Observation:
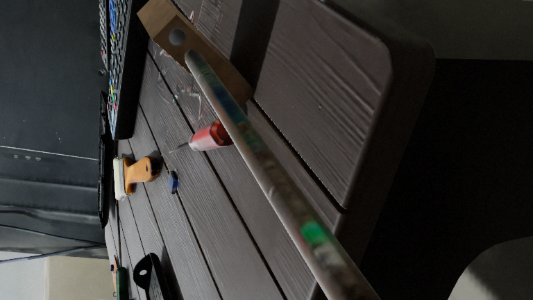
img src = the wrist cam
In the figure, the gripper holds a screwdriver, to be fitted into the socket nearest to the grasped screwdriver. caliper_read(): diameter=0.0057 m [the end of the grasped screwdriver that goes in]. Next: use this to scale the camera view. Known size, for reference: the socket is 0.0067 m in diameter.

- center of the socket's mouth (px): (177, 37)
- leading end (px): (188, 51)
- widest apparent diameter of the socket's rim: 17 px
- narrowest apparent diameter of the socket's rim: 16 px
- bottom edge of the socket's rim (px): (178, 45)
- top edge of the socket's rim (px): (176, 29)
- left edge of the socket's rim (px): (168, 38)
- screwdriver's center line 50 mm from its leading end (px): (222, 102)
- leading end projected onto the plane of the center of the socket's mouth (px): (165, 17)

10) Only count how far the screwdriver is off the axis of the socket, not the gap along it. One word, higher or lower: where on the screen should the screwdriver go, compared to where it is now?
lower

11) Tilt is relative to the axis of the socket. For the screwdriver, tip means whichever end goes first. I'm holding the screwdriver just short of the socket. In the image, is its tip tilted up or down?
Down

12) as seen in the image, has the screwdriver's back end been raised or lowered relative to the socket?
it's been raised.

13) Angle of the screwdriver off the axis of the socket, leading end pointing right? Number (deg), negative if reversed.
4
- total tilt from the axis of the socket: 8 degrees
